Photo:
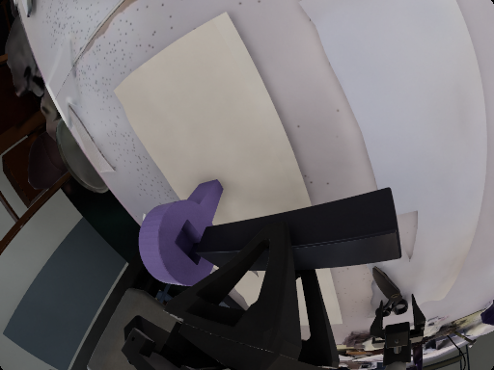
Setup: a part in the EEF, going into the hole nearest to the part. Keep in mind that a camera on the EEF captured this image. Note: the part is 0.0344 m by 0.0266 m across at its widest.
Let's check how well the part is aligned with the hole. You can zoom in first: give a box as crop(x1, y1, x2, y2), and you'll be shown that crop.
crop(130, 130, 360, 360)
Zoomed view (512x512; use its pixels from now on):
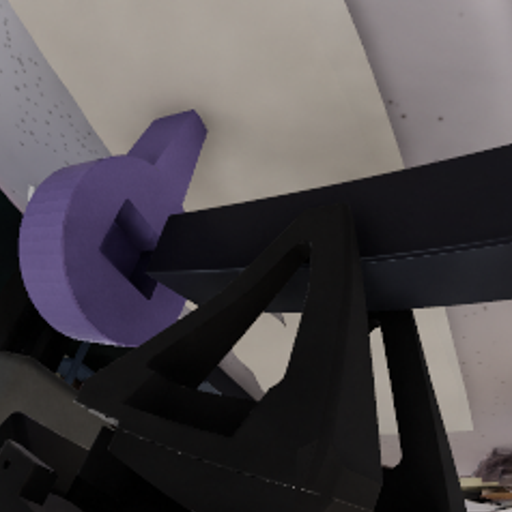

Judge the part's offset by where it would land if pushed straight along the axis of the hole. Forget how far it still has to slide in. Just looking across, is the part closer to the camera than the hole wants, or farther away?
farther away

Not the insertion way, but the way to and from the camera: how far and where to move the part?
5 mm closer to the camera

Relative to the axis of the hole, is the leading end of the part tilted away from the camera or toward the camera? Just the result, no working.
Away

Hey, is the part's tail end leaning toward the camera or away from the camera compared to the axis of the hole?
Toward

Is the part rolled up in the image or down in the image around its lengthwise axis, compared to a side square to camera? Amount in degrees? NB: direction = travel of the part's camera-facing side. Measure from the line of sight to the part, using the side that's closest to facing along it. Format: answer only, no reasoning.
Up, 30°

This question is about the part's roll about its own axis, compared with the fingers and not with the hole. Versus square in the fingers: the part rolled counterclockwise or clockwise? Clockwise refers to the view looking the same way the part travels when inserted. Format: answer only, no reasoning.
Counterclockwise

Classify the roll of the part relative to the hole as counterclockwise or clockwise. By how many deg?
Counterclockwise, 8°

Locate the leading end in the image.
[186, 264]

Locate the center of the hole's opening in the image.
[137, 250]

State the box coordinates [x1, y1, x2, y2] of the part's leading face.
[142, 213, 224, 311]

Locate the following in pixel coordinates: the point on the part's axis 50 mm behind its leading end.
[286, 257]

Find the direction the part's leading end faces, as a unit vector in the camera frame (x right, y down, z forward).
[-0.75, 0.25, 0.61]

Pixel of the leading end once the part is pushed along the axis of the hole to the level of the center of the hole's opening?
[146, 265]

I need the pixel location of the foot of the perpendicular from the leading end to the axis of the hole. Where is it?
[177, 247]

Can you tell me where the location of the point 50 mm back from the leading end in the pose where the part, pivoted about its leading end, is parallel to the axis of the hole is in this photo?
[304, 255]

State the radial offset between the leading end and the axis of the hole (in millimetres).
8 mm
